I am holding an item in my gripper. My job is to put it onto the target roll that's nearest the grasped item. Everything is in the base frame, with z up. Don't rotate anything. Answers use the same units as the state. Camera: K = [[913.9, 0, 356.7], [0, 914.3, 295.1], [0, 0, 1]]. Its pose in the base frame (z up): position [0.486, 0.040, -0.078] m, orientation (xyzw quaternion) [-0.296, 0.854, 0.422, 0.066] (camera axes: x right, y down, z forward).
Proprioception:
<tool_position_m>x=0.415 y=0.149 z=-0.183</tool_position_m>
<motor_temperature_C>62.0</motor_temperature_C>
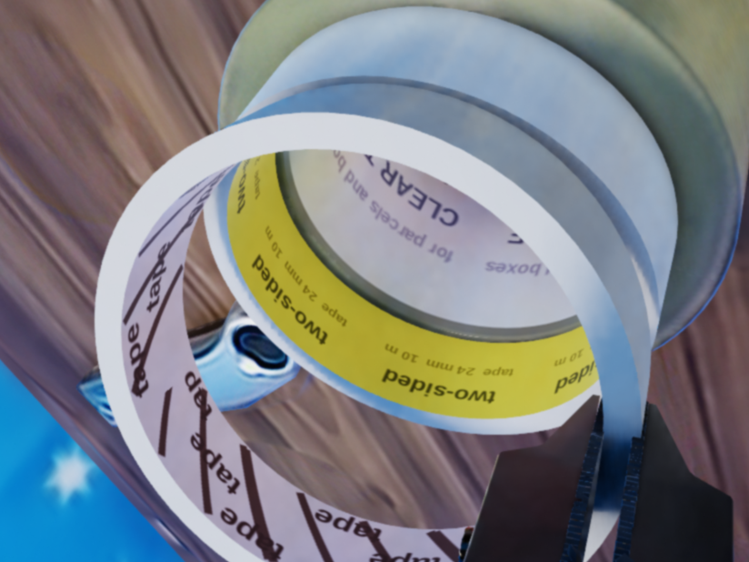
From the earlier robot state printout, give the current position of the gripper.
x=0.415 y=0.149 z=-0.183
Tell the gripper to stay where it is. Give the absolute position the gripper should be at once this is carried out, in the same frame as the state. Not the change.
x=0.415 y=0.149 z=-0.183
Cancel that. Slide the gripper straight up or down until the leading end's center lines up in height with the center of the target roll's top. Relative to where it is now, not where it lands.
x=0.000 y=0.000 z=-0.018
